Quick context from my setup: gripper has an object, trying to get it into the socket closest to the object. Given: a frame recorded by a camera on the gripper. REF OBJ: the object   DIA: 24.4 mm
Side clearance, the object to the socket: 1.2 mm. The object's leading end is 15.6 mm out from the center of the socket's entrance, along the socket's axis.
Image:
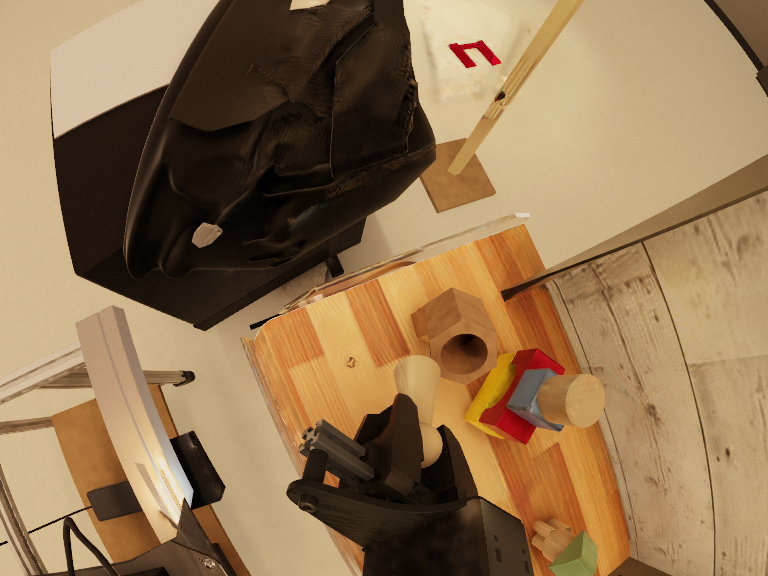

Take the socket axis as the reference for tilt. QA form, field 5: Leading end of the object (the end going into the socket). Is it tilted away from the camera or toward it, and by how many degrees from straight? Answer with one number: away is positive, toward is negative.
-5°
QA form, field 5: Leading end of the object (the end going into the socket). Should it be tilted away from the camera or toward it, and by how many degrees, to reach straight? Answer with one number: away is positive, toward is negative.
5°
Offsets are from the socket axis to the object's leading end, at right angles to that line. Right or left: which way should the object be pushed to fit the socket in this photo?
It should be pushed to the right.
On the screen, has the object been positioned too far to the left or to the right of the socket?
It has been positioned too far to the left.
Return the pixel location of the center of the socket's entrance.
[464, 354]
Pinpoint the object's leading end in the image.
[417, 373]
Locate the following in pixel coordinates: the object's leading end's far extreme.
[420, 390]
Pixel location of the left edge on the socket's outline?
[440, 358]
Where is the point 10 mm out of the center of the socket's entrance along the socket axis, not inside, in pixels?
[466, 364]
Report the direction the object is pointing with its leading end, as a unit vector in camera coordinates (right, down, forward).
[0.06, -0.43, 0.90]
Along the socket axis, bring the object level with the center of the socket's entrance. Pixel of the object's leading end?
[416, 357]
